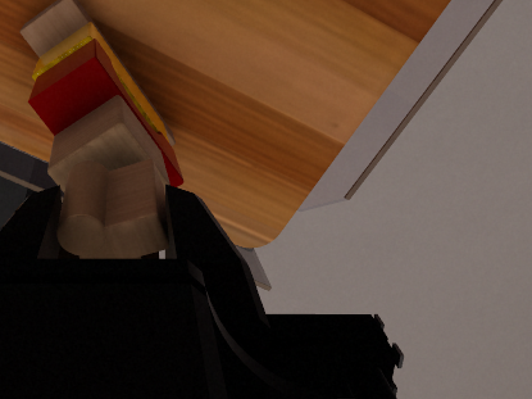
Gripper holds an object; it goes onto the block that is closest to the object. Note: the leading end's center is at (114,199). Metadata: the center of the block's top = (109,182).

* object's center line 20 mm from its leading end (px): (112,245)
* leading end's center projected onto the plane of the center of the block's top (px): (113,175)
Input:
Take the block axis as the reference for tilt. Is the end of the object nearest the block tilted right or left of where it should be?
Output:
right
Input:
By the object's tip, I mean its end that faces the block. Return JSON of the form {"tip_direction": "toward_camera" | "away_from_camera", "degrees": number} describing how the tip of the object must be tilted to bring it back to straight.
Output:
{"tip_direction": "away_from_camera", "degrees": 3.6}
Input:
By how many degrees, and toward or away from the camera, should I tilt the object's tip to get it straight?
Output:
3.6 degrees, away from the camera.
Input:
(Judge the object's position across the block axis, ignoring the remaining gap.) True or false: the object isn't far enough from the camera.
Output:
True
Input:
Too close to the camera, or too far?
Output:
Too close.
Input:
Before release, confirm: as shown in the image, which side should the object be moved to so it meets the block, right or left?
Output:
Left
